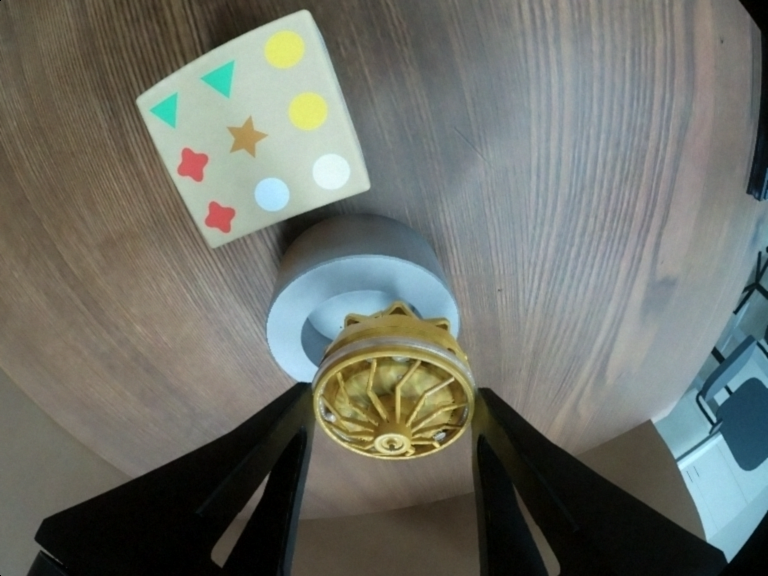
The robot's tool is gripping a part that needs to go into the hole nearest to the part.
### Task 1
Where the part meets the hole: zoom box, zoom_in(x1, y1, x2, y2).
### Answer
zoom_in(230, 170, 580, 520)
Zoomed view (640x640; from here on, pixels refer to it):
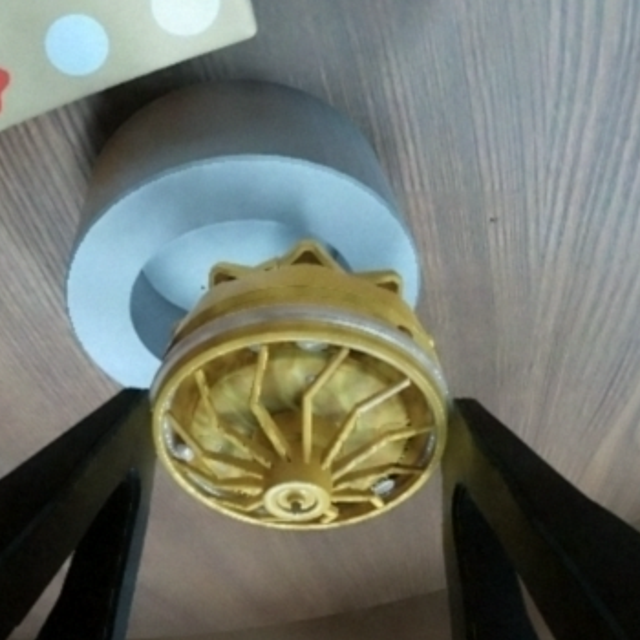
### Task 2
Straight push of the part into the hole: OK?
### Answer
No. Swing the part's tail end 8 degrees to the right and 11 degrees further from the camera, pivoting on its leading end. Shift the part 10.6 mm to the left and 7.6 mm further from the camera. Then slide it straight in.
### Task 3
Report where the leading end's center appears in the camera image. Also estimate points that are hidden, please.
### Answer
[301, 352]
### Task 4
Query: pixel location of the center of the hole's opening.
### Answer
[244, 313]
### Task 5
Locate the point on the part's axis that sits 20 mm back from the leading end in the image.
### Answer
[298, 426]
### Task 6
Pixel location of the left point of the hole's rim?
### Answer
[132, 326]
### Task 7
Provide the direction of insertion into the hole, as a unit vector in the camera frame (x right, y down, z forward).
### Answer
[-0.11, -0.59, 0.80]
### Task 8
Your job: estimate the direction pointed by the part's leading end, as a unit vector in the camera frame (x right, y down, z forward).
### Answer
[0.05, -0.44, 0.89]
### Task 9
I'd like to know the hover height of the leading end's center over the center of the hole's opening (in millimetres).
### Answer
19.9
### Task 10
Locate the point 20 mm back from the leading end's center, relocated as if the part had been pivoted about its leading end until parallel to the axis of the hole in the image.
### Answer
[317, 438]
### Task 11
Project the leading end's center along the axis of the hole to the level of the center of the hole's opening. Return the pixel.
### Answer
[289, 282]
